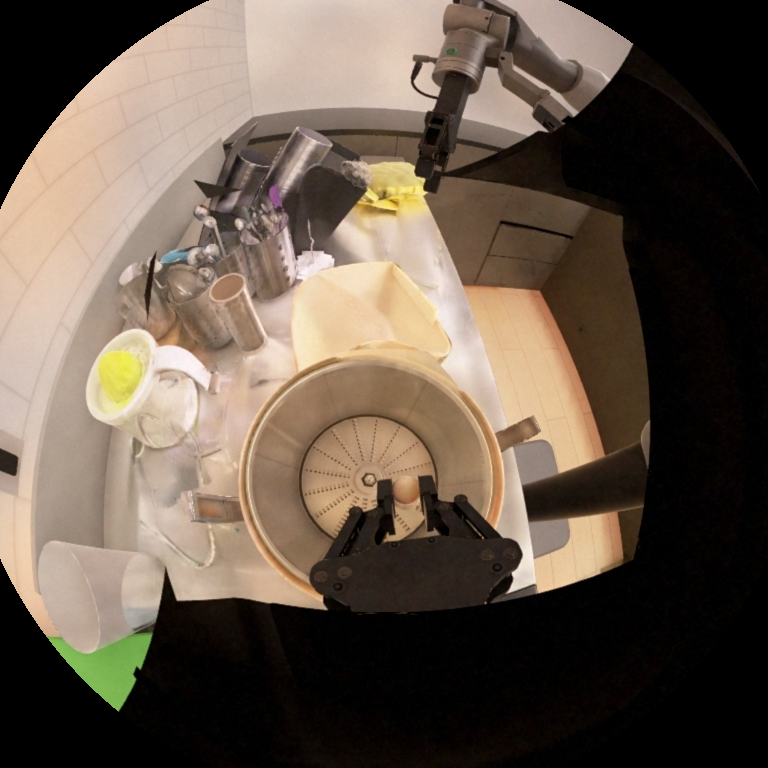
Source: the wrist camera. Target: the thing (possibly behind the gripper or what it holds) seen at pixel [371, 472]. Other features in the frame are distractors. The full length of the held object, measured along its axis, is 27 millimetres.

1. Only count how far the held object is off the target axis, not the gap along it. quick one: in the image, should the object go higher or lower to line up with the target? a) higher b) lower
a
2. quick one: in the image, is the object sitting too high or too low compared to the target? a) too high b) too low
b
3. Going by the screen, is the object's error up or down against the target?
The error is down on the screen.
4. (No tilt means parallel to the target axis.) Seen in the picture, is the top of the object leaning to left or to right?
left
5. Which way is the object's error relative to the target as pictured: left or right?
Right
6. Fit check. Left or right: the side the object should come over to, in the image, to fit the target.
Left
